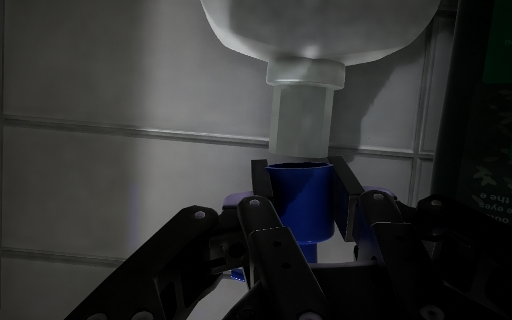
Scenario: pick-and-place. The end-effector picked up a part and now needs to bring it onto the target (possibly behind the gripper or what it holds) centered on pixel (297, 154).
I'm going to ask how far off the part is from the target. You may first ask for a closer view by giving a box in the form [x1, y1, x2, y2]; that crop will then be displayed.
[220, 140, 390, 310]
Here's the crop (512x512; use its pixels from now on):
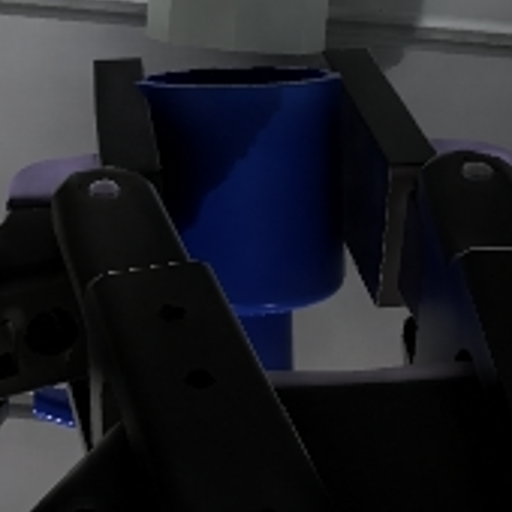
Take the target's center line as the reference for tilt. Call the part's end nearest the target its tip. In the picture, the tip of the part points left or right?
left
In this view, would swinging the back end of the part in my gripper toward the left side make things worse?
No
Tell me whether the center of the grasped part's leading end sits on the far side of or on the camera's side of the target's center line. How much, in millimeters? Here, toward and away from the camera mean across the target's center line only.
Unclear from this view: probably between 12 mm to the camera's side and 12 mm to the far side. A closer look or another angle would help.
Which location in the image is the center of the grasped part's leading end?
[236, 75]
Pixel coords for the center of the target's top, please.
[233, 44]
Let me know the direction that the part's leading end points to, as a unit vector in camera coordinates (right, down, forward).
[-0.04, -1.00, -0.08]
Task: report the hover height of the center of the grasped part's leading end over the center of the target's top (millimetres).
5
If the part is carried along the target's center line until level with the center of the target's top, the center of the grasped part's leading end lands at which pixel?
[239, 43]
